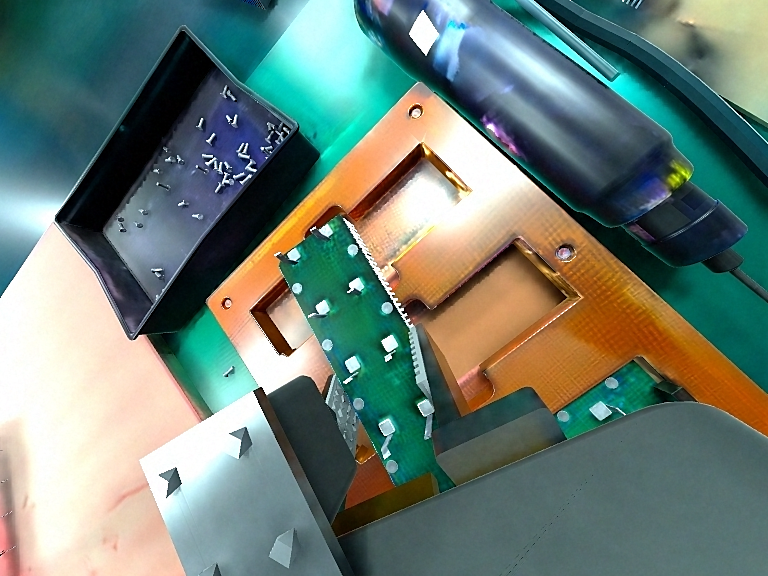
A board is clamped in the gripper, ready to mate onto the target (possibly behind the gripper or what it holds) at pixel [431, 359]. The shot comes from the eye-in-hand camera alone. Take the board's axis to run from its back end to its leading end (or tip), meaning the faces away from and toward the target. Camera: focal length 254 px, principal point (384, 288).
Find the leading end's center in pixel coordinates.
(393, 368)
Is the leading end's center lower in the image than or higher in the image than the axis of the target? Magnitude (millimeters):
1.3 mm lower
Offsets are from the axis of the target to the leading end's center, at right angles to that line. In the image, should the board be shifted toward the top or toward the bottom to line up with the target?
Toward the top
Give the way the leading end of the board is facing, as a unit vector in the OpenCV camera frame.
[0.24, 0.04, 0.97]
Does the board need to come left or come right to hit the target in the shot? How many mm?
Right, 19.3 mm
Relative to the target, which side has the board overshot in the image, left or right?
Left
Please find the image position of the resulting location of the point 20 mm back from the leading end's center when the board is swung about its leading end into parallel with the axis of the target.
(384, 379)
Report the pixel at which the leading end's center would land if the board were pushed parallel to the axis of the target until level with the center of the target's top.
(400, 359)
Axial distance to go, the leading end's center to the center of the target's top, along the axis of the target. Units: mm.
Hard to tell when looking along the axis: probably 18 to 35 mm. A side view would help.
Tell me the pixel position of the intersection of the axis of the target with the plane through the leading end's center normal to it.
(428, 368)
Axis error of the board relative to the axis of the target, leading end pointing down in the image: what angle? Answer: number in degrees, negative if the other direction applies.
-1
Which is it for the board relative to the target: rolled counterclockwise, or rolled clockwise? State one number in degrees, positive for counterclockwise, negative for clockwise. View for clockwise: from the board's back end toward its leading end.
-9
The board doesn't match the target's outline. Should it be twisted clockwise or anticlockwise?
anticlockwise
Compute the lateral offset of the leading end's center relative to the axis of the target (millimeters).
19.3
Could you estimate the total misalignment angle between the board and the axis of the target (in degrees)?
1
